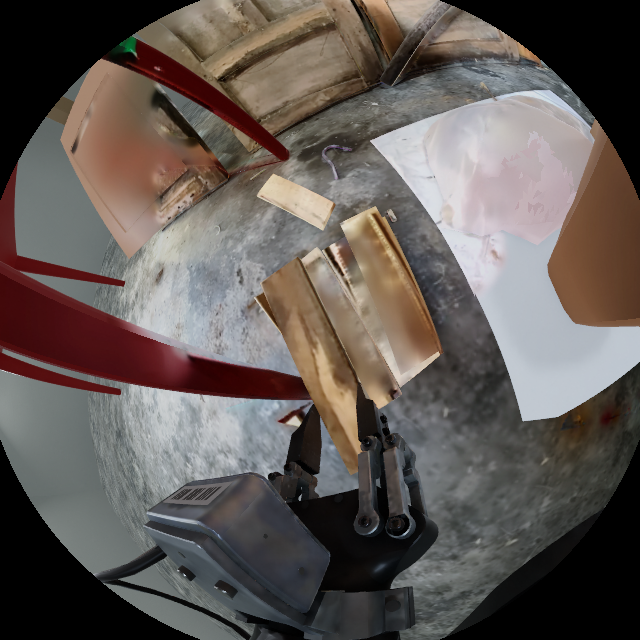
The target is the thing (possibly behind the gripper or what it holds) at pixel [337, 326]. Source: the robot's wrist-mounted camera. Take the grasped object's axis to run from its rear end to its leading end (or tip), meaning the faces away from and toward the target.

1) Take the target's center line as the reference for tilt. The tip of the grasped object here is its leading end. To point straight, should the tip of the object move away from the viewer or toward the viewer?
toward
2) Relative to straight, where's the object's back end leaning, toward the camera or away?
It's leaning toward the camera.
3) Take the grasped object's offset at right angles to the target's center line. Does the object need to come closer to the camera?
No.
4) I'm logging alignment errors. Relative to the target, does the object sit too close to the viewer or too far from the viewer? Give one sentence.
It sits too close to the viewer.
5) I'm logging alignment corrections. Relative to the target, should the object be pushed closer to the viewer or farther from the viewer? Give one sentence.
It should be pushed farther from the viewer.
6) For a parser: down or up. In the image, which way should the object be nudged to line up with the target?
up
